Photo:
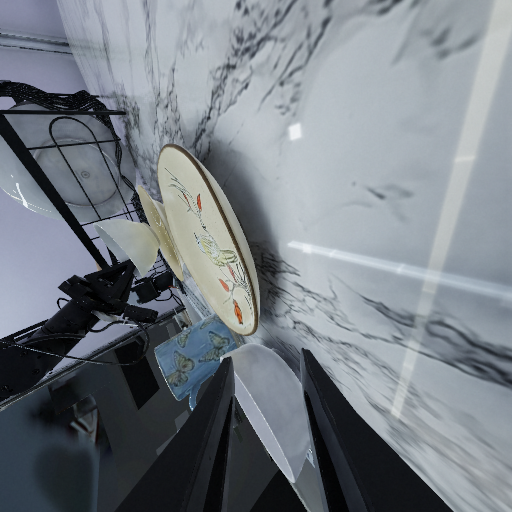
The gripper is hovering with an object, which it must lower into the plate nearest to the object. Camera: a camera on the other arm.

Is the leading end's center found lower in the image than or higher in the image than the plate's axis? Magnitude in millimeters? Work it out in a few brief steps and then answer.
Leading end at [151, 234], plate at [160, 237]
Gap along the axis ≈ 12.5 mm
Pushed straight in, it lands at [158, 232]
Its miss has a component of 5.2 px toward the top of the picture
Scale that way ≈ 0.52 px/mm
Offset = 5.2 / 0.52 = 10.0 mm
So: higher, 10.0 mm
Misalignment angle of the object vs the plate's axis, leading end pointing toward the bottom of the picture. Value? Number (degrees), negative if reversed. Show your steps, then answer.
Leading end at [151, 234]
50 mm back along its center line: [126, 248]
If it were straight, that would be at [122, 243]
The difference has a component of 5.9 px toward the bottom of the picture
At about 0.58 px/mm, that's 5.9 / 0.58 = 10.2 mm
Its tail end leans asin(10.2 / 50) = 12° that way, so its leading end points toward the top of the picture
So: -12
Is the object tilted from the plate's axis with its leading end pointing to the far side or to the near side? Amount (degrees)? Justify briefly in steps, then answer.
If it were straight, the object would be seen about 85° from end-on
It's seen about 74° from end-on
Its tail end leans 85 - 74 = 11° to the near side, so its leading end points to the far side
So: far side, 11°
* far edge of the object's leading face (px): [148, 236]
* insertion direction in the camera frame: [0.78, -0.39, 0.49]
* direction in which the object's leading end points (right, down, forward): [0.58, -0.57, 0.58]
